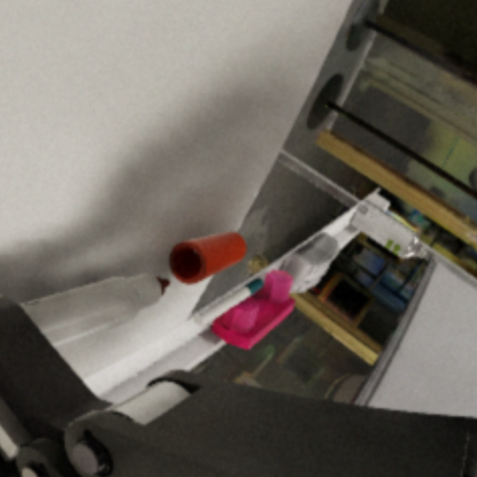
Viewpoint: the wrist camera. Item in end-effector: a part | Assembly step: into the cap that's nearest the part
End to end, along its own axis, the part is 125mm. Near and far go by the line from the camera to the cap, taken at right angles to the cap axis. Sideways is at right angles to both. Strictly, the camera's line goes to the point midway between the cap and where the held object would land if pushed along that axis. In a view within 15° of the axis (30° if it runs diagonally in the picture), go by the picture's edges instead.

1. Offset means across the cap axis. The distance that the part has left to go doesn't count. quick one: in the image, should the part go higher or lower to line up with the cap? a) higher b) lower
a
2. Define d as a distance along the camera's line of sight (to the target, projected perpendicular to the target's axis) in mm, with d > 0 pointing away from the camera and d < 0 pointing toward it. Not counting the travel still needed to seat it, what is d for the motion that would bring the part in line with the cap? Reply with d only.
-4.1
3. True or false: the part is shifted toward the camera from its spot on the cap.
False
